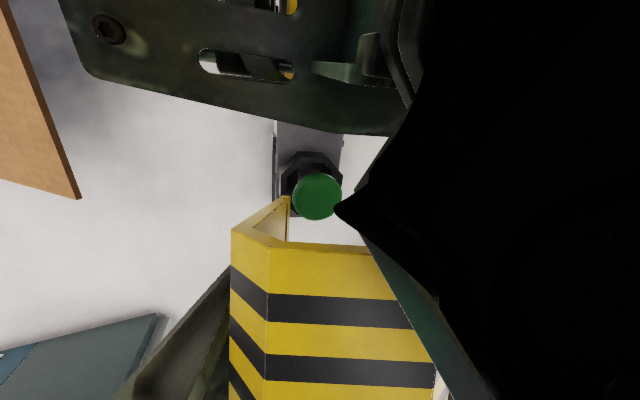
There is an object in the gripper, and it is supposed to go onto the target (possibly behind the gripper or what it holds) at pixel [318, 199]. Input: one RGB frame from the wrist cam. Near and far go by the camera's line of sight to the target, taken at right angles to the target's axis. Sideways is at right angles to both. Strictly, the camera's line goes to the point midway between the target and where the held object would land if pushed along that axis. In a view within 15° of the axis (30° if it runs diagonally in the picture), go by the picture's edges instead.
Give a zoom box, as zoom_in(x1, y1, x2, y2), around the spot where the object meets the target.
zoom_in(200, 10, 590, 400)
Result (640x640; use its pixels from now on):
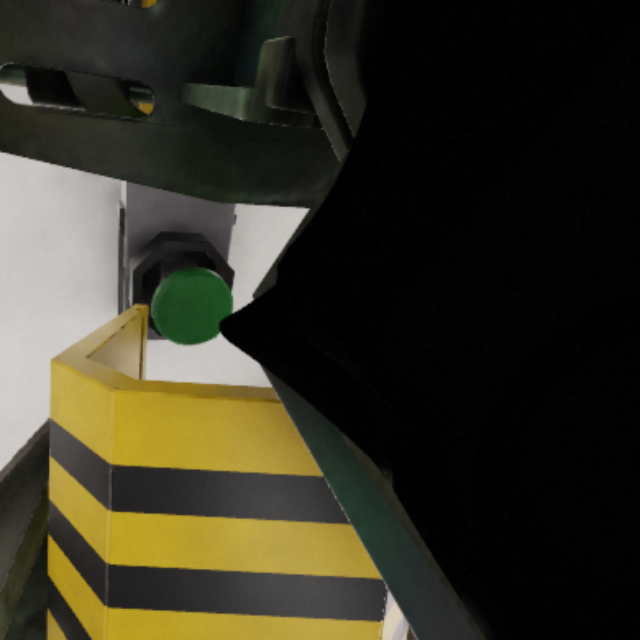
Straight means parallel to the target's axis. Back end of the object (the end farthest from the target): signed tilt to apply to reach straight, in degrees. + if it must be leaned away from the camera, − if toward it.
23.0°
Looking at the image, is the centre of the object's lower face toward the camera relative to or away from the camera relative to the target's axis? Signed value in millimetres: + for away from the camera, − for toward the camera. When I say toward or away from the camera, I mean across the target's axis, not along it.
17.6
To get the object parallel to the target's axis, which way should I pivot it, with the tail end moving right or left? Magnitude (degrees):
Right, 4.3°
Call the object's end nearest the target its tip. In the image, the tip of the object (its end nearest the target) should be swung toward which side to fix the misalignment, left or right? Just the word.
left
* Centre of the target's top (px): (195, 311)
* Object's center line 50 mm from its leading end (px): (223, 444)
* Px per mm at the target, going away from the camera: 2.3
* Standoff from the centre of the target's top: 18.1 mm
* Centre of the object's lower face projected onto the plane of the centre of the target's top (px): (200, 351)
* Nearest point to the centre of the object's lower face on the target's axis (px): (207, 334)
